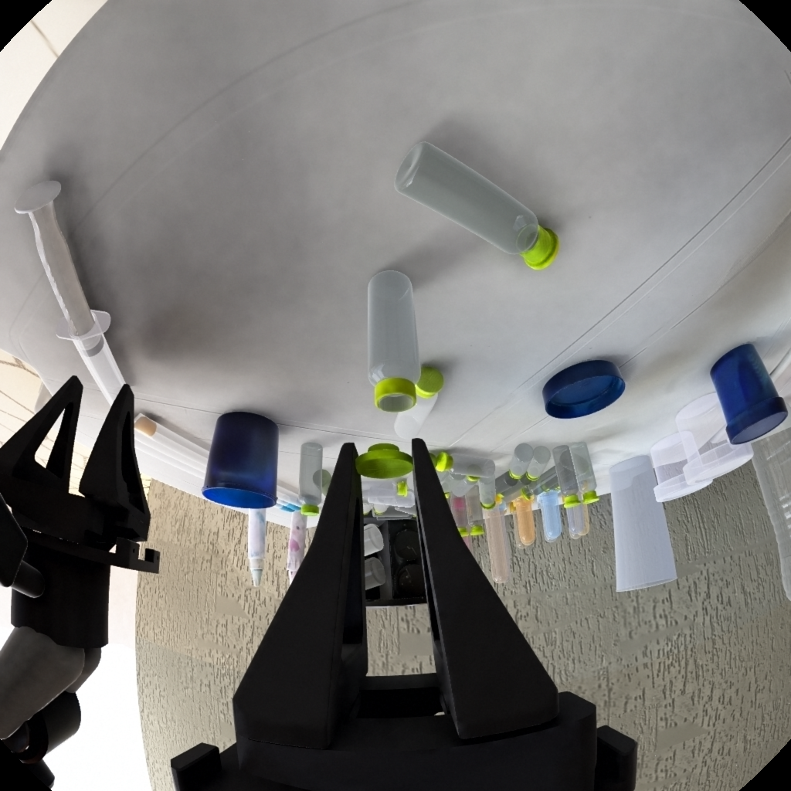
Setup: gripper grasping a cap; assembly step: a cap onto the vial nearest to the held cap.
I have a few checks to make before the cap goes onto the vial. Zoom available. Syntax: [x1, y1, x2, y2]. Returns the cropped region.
[320, 340, 480, 500]
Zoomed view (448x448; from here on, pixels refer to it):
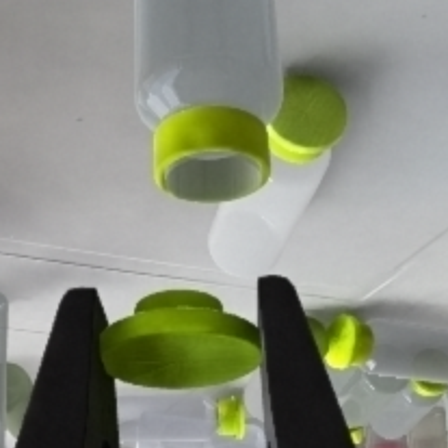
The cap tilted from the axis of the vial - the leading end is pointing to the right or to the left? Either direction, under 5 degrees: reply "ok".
ok
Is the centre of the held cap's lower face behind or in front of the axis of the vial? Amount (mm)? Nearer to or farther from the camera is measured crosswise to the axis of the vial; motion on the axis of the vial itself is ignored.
5.2 mm in front
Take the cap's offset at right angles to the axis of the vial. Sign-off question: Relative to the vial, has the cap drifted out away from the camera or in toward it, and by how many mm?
In toward the camera, 5.2 mm
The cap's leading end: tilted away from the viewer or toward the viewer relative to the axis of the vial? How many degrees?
1.7 degrees away
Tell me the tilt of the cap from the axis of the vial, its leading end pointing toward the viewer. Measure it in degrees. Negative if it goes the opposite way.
-1.7
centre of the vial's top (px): (213, 177)
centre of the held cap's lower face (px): (178, 306)
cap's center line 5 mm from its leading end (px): (180, 349)
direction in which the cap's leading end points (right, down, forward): [-0.05, -0.85, 0.53]
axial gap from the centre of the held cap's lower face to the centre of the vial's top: 18.6 mm
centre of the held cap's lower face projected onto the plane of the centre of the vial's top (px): (173, 157)
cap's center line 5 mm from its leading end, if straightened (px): (180, 350)
